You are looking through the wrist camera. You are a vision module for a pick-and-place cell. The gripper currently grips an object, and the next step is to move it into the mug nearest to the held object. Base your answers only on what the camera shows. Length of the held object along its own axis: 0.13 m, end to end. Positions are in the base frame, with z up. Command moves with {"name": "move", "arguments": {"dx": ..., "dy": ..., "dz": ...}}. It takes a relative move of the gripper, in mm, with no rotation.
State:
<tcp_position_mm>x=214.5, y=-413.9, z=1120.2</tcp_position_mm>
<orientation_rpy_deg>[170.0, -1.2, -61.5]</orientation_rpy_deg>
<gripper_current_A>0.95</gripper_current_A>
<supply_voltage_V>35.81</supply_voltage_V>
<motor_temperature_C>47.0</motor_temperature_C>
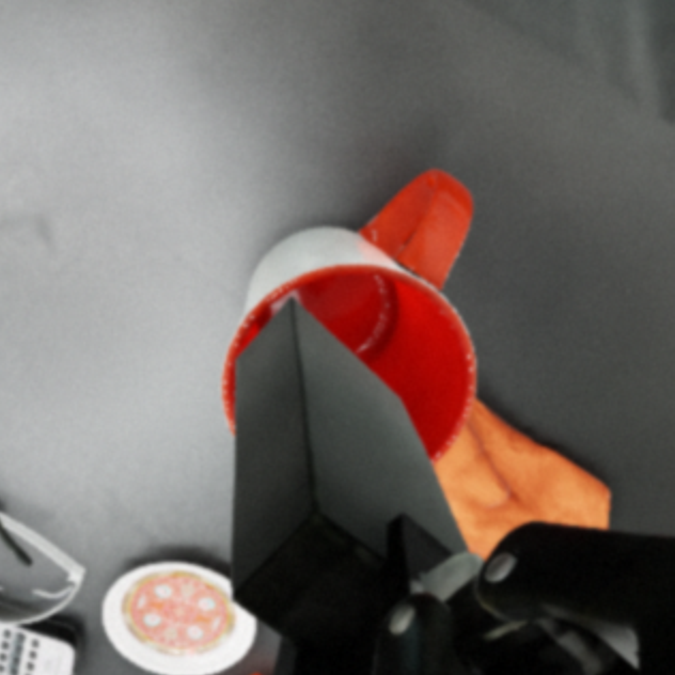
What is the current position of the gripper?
x=214.5, y=-413.9, z=1120.2
